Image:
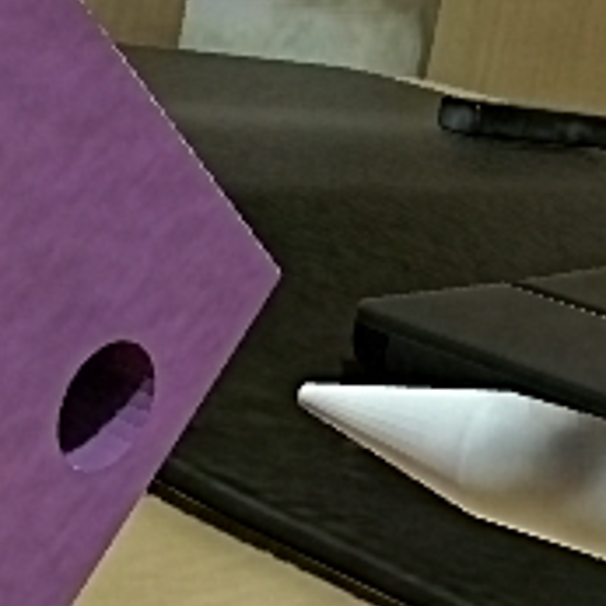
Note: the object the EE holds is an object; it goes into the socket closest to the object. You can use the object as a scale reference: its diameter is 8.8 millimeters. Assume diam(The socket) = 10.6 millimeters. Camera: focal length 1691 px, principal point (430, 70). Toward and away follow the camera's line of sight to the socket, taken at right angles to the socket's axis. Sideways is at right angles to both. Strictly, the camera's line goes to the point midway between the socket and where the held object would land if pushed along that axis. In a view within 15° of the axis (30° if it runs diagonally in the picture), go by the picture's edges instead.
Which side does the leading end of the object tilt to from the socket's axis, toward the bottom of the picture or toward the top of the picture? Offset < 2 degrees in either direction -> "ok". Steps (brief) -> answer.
Leading end at (301, 393)
20 mm back along its center line: (529, 464)
If it were straight, that would be at (525, 482)
The difference has a component of 17.5 px toward the top of the picture
At about 14.7 px/mm, that's 17.5 / 14.7 = 1.2 mm
Its rear end leans asin(1.2 / 20) = 3° that way, so its leading end points toward the bottom of the picture
Answer: down
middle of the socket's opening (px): (107, 406)
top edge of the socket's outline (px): (135, 342)
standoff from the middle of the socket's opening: 15.6 mm
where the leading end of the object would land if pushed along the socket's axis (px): (152, 334)
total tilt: 4 degrees
